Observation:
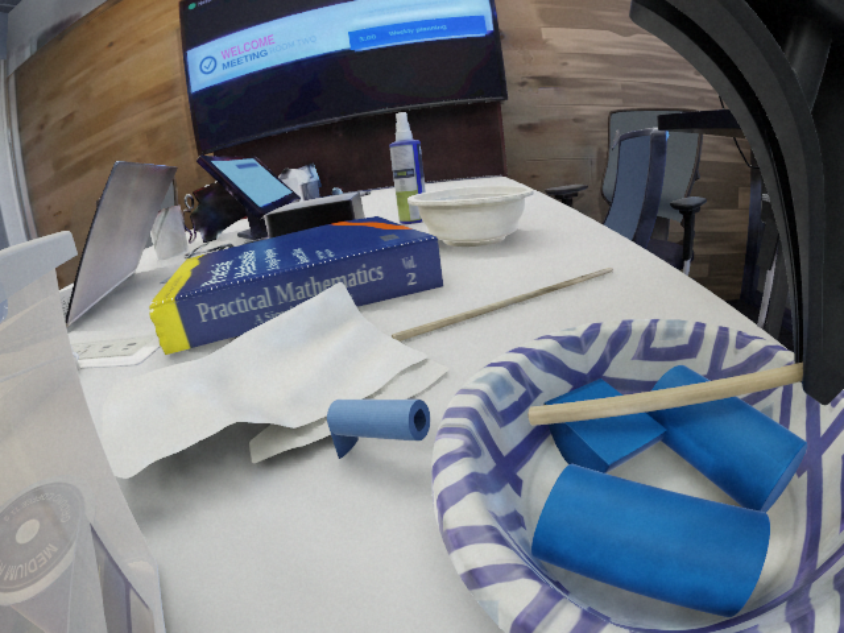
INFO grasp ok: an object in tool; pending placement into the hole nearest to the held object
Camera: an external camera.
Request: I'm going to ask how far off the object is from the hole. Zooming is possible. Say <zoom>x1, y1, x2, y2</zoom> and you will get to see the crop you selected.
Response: <zoom>360, 320, 630, 590</zoom>
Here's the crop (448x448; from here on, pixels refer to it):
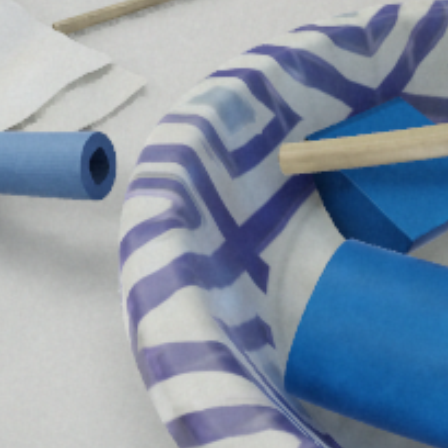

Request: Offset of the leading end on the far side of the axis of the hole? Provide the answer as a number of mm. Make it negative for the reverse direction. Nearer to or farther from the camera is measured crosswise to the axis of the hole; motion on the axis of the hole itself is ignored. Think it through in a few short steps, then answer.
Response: Leading end at [282, 159], hole at [99, 166]
Gap along the axis ≈ 39.6 mm
Pushed straight in, it lands at [104, 160]
Its miss has a component of 5.5 px away from the camera
Scale that way ≈ 2.47 px/mm
Offset = 5.5 / 2.47 = 2.2 mm
Final answer: 2.2

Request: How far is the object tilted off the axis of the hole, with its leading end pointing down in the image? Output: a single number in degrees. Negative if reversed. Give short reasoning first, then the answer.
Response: Leading end at [282, 159]
20 mm back along its center line: [385, 148]
If it were straight, that would be at [386, 155]
The difference has a component of 7.1 px up in the image
At about 5.53 px/mm, that's 7.1 / 5.53 = 1.3 mm
Its tail end leans asin(1.3 / 20) = 4° that way, so its leading end points down in the image
Final answer: 4

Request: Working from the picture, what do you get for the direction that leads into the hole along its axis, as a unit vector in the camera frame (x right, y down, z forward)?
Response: [-0.85, 0.12, 0.52]

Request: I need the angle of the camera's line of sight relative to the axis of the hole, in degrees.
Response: 58

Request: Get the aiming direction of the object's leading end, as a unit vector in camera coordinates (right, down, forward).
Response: [-0.83, 0.19, 0.52]
